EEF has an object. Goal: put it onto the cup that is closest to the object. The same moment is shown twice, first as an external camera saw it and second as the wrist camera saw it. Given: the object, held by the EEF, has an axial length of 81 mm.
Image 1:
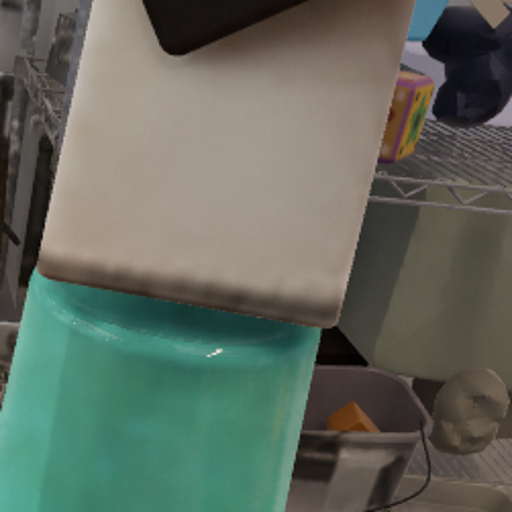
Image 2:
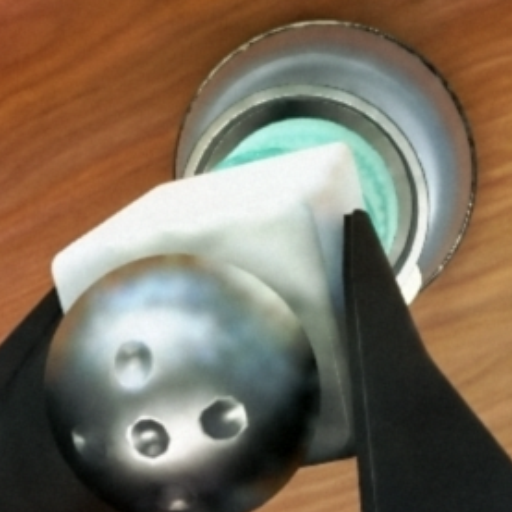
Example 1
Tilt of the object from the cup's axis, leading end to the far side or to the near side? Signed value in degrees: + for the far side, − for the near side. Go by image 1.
1

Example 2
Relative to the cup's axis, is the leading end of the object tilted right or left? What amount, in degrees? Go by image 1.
1 degree left

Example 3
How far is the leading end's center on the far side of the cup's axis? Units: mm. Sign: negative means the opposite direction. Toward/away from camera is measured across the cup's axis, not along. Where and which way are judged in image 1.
0.4

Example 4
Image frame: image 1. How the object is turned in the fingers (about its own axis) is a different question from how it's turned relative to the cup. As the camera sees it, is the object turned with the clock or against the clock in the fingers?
against

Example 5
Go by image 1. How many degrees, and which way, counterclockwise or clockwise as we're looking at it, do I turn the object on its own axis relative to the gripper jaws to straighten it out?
7 degrees clockwise

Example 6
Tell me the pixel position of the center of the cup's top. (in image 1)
x=175, y=287

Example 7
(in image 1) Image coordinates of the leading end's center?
x=184, y=253

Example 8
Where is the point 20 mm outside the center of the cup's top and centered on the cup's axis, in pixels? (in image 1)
x=207, y=137

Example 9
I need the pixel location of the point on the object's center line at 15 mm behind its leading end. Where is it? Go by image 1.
x=210, y=140

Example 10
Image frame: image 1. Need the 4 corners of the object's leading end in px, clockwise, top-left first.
x=66, y=191, x=308, y=232, x=338, y=334, x=33, y=279

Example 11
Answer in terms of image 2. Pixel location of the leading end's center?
x=273, y=260

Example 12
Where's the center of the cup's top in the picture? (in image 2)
x=274, y=255

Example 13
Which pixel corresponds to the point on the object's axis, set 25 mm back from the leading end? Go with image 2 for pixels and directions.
x=252, y=291

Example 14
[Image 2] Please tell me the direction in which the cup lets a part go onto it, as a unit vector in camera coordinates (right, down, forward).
[0.04, -0.18, 0.98]

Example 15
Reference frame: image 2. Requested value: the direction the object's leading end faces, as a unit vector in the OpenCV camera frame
[0.05, -0.19, 0.98]

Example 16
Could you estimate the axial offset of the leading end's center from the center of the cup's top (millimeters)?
4.7

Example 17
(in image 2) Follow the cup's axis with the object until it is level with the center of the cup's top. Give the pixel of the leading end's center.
x=276, y=255

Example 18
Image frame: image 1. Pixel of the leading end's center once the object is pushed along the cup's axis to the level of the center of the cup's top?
x=177, y=286

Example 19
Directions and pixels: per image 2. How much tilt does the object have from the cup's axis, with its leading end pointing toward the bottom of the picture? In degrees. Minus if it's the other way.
-1
